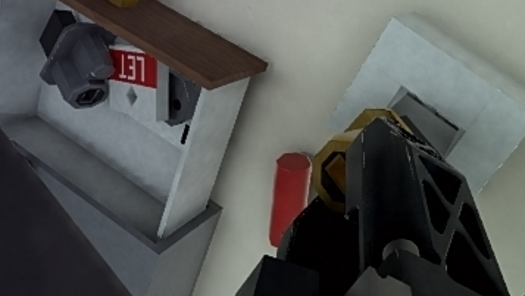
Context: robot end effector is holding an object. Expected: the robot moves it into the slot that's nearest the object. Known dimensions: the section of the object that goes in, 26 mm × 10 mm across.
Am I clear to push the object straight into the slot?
No. Tilt the object's rear end 8.4° to the right and 10.4° toward the bottom of the picture, pivoting on its leading end. Twist it 9.0° anticlockwise, as seen from its rear end. Move the object 8.2 mm toward the top of the picture. Then guide it straight in.
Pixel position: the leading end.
(419, 147)
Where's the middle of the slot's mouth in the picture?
(423, 122)
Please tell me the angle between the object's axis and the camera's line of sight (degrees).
23.5°
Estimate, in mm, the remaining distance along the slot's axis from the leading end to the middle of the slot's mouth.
5.9 mm
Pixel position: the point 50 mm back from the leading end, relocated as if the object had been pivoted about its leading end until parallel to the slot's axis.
(377, 207)
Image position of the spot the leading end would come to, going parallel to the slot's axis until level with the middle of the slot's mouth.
(422, 141)
